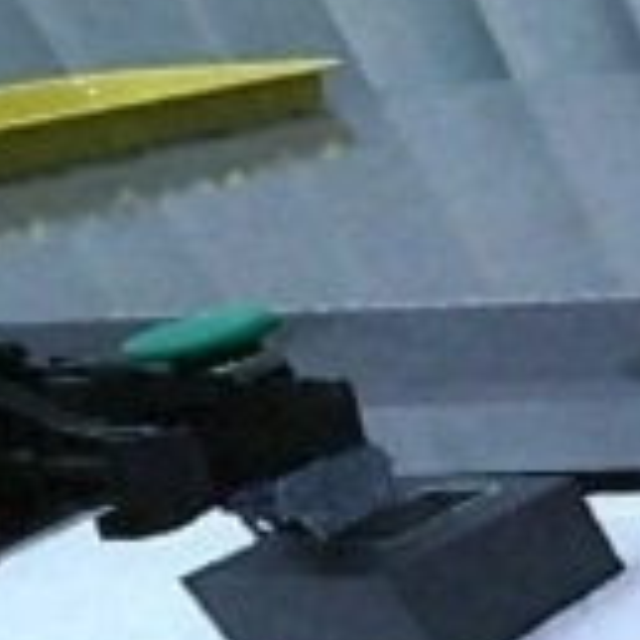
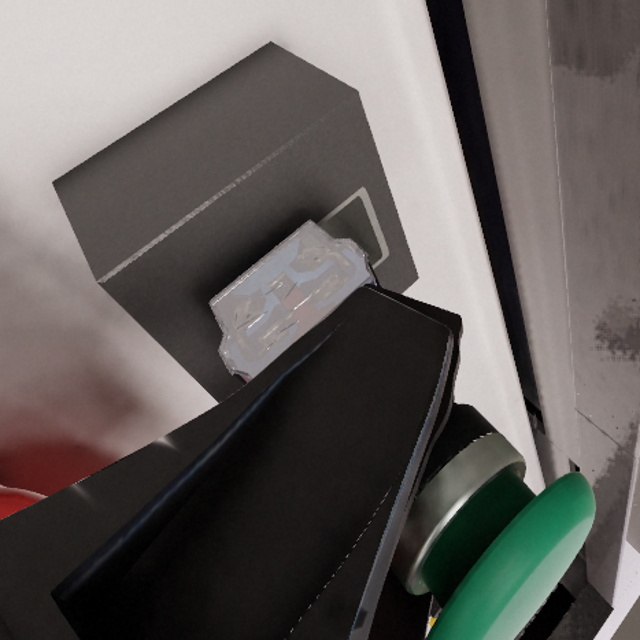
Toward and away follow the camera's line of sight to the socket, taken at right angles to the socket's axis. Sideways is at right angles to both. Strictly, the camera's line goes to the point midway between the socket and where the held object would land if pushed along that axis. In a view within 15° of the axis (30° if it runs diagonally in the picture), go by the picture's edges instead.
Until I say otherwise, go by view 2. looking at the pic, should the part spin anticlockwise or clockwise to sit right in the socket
clockwise
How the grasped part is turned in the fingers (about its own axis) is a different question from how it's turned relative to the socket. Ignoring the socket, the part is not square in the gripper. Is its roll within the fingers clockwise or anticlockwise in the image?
Anticlockwise
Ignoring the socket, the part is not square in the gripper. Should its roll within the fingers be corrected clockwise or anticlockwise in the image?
Clockwise
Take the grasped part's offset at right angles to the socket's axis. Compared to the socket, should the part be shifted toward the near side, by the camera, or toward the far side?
Toward the far side, 15.0 mm.
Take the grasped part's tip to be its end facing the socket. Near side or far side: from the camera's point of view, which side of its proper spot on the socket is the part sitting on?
Near side
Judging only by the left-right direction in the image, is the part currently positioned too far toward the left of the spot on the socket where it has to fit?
Yes
